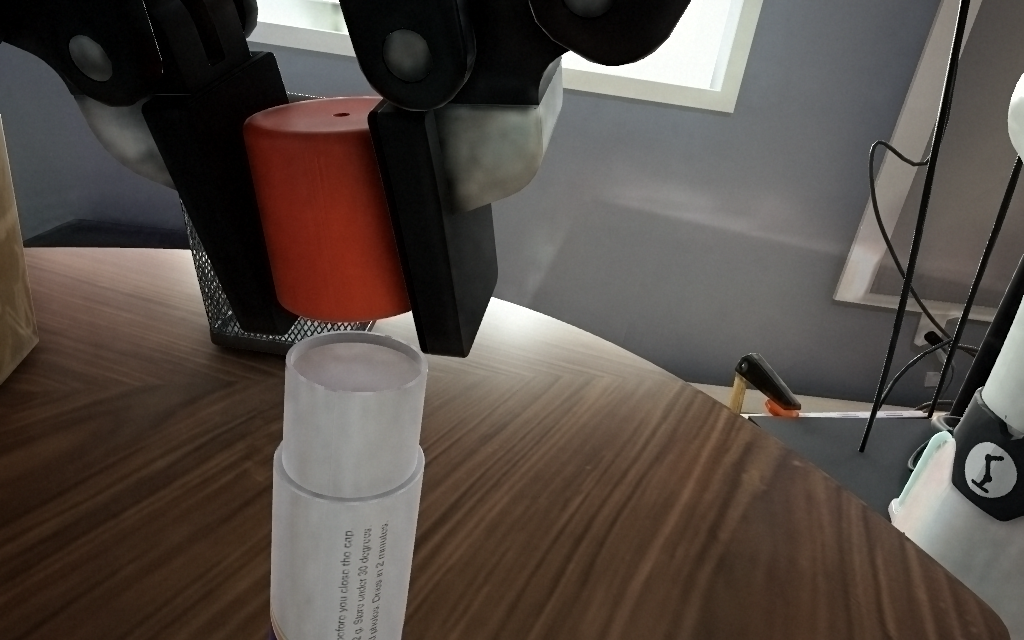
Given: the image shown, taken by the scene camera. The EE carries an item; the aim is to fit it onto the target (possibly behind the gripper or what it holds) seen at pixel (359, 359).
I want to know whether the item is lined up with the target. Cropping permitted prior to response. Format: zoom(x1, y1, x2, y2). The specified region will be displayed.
zoom(110, 50, 610, 550)
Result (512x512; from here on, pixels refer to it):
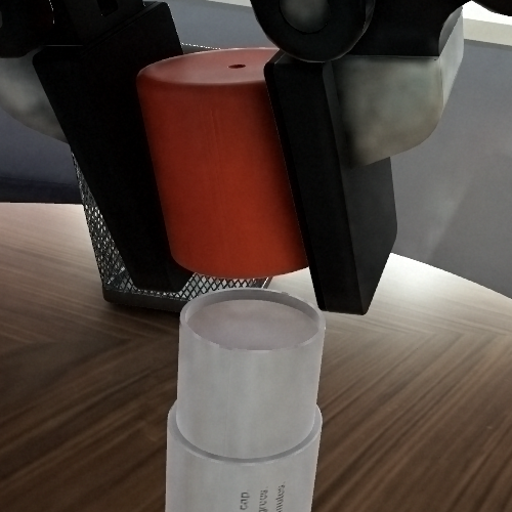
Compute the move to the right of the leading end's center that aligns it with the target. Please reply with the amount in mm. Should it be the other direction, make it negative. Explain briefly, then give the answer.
Leading end at (261, 237), target at (254, 316)
Gap along the axis ≈ 13.9 mm
Pushed straight on, it lands at (255, 317)
Its miss has a component of 0.4 px to the right
Scale that way ≈ 6.32 px/mm
Offset = 0.4 / 6.32 = 0.1 mm
=> -0.1
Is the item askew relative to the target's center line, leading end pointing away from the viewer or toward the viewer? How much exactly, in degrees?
Away, 5 deg
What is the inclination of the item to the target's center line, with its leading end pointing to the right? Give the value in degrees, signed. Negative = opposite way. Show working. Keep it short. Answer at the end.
Leading end at (261, 237)
20 mm back along its center line: (243, 108)
If it were straight, that would be at (271, 106)
The difference has a component of 27.6 px to the left
At about 7.31 px/mm, that's 27.6 / 7.31 = 3.8 mm
Its upper end leans asin(3.8 / 20) = 11° that way, so its leading end points to the right
=> 11
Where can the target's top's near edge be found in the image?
(252, 352)
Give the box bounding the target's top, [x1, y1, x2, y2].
[179, 287, 324, 352]
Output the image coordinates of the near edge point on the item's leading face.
(259, 279)
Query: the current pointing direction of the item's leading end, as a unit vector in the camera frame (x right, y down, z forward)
[0.02, 0.87, 0.49]
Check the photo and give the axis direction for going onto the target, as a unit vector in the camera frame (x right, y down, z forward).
[-0.15, 0.91, 0.38]
